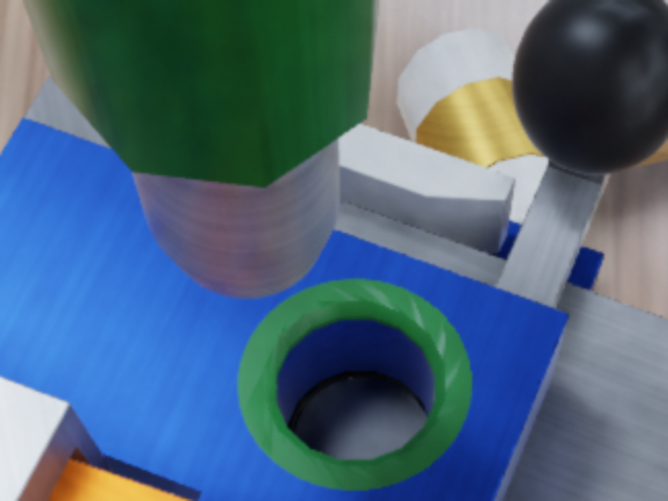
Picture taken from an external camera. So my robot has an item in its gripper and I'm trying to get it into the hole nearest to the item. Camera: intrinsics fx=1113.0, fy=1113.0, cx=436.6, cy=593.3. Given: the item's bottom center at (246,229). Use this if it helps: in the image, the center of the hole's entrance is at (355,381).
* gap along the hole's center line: 27.3 mm
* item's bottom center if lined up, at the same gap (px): (342,242)
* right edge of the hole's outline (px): (440,369)
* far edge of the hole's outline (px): (342,306)
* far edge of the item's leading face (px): (236,157)
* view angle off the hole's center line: 28 deg

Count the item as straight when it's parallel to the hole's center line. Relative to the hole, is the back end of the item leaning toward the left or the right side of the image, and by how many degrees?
Toward the right side, 3 degrees
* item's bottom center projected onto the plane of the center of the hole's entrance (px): (278,371)

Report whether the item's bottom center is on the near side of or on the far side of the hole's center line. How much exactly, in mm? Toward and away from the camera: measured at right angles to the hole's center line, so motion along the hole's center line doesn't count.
2.7 mm to the far side

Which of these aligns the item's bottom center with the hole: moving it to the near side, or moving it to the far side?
near side
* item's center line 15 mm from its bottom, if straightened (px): (220,115)
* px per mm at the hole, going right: 8.7
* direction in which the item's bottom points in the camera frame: [-0.08, 0.24, 0.97]

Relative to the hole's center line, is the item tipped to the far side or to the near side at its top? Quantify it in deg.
4 deg to the near side

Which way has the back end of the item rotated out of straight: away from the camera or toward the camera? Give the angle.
Toward the camera, 4°
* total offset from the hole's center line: 8.9 mm
